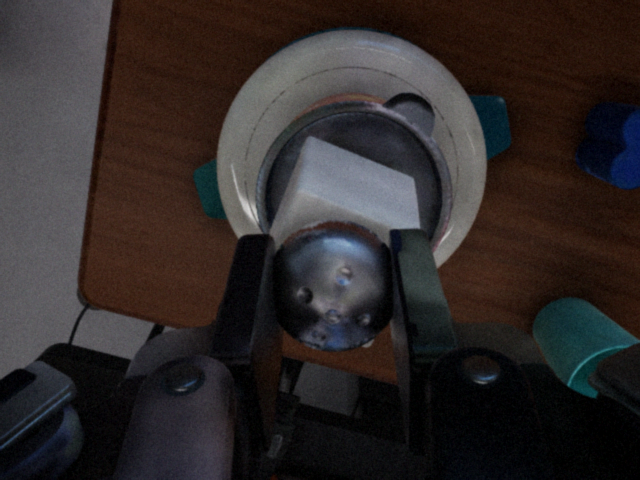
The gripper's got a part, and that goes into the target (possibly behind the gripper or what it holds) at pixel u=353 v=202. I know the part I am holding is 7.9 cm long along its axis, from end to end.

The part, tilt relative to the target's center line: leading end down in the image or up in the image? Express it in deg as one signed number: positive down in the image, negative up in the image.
2
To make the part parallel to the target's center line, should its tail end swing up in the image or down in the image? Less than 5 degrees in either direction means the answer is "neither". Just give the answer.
neither
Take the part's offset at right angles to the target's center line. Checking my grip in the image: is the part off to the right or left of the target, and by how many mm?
Left, 4 mm
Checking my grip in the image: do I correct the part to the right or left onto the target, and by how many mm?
Right, 4 mm
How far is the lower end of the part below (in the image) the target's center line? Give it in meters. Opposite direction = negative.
-0.001
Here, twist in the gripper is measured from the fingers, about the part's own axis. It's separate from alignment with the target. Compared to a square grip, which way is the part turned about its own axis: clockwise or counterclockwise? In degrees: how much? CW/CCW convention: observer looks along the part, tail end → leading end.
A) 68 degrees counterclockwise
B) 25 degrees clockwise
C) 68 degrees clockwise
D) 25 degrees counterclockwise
B
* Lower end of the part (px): (339, 208)
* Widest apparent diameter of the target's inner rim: 176 px
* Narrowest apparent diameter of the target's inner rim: 170 px
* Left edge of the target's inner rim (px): (265, 201)
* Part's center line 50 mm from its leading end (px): (336, 256)
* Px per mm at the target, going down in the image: 3.0
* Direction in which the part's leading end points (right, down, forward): [0.05, -0.27, 0.96]
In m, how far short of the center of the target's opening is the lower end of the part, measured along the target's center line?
Hard to tell when looking along the axis: probably 0.000 to 0.017 m. A look from the side would settle it.
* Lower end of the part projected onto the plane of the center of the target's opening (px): (340, 200)
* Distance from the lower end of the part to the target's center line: 0.004 m
